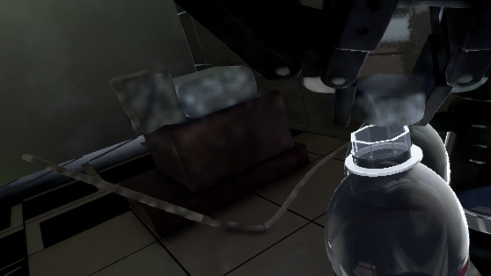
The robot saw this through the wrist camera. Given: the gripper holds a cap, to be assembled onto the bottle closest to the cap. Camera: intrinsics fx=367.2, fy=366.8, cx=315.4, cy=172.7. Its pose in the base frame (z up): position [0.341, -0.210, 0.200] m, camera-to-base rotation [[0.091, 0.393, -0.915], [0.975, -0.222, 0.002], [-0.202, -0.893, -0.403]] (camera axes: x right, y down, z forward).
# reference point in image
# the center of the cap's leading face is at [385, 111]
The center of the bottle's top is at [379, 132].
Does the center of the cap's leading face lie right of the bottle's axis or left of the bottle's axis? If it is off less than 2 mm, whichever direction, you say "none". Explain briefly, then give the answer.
Bottom at [385, 111], bottle at [379, 132]
Gap along the axis ≈ 7.1 mm
Pushed straight on, it lands at [387, 128]
Its miss has a component of 9.0 px right
Scale that way ≈ 2.49 px/mm
Offset = 9.0 / 2.49 = 3.6 mm
So: right

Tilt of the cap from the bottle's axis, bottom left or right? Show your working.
Bottom at [385, 111]
10 mm back along its center line: [388, 87]
If it were straight, that would be at [382, 87]
The difference has a component of 5.7 px right
At about 2.61 px/mm, that's 5.7 / 2.61 = 2.2 mm
Its back end leans asin(2.2 / 10) = 13° that way, so its bottom points left
So: left

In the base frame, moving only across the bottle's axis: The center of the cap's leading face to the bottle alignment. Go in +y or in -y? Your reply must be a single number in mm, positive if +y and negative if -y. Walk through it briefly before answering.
Move right ≈ -3.6 mm, along [0.21, 0.98, 0.00]
Move away from the camera ≈ -3.6 mm, along [-0.98, 0.21, 0.00]
y: -3.6 × 0.98 + -3.6 × 0.21 = -4.3 mm
So: -4.3

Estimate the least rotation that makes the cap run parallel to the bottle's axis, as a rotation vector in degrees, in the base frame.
[11, -9, 0]

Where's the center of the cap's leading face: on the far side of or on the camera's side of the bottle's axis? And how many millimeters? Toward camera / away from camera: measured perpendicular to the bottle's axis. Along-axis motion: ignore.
3.6 mm to the far side

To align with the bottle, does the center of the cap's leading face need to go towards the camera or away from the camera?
towards

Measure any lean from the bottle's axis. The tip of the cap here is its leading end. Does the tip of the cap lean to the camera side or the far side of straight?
It leans to the far side, by 7°.

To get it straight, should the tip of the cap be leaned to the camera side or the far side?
Lean it 7° to the camera side.

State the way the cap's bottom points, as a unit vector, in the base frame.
[-0.16, -0.19, -0.97]

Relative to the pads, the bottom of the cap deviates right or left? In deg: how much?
0 deg

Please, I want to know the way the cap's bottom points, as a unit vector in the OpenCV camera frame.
[0.00, 0.84, 0.54]

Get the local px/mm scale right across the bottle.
2.5

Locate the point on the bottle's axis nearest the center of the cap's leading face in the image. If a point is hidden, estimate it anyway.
[376, 115]
